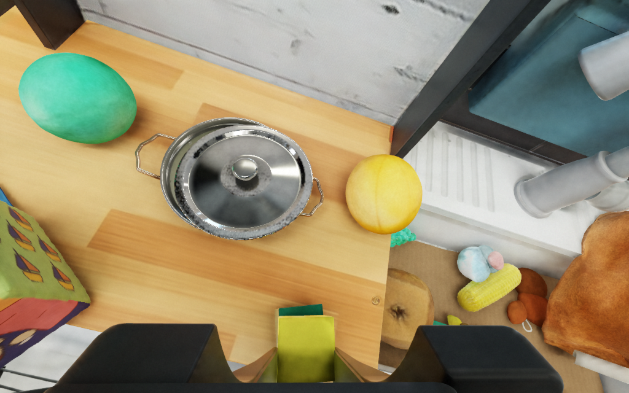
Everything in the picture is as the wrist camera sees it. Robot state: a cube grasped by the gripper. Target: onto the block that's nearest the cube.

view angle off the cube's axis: 8°
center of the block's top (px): [302, 330]
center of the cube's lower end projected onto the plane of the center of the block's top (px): [301, 341]

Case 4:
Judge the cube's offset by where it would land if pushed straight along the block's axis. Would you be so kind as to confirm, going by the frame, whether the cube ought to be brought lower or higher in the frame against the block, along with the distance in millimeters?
Higher, 6.1 mm

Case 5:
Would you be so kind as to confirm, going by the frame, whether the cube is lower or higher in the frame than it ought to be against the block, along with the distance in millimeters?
Lower, 6.1 mm
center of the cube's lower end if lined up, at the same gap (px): [303, 330]
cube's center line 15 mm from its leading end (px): [304, 345]

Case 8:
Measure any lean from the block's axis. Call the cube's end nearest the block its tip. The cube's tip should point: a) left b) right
a

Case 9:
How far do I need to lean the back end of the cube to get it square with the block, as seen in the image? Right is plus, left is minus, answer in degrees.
5°

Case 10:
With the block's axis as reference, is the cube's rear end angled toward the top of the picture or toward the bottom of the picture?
down
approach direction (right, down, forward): [-0.22, 0.40, 0.89]

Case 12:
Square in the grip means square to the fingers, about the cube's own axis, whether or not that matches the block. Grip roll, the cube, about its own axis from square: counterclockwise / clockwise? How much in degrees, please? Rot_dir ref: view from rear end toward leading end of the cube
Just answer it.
1° counterclockwise

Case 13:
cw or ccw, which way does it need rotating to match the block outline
ccw

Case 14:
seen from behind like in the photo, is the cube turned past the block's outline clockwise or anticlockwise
clockwise
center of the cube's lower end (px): [301, 341]
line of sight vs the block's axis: 11°
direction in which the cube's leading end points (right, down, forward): [-0.14, 0.38, 0.92]
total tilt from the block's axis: 5°
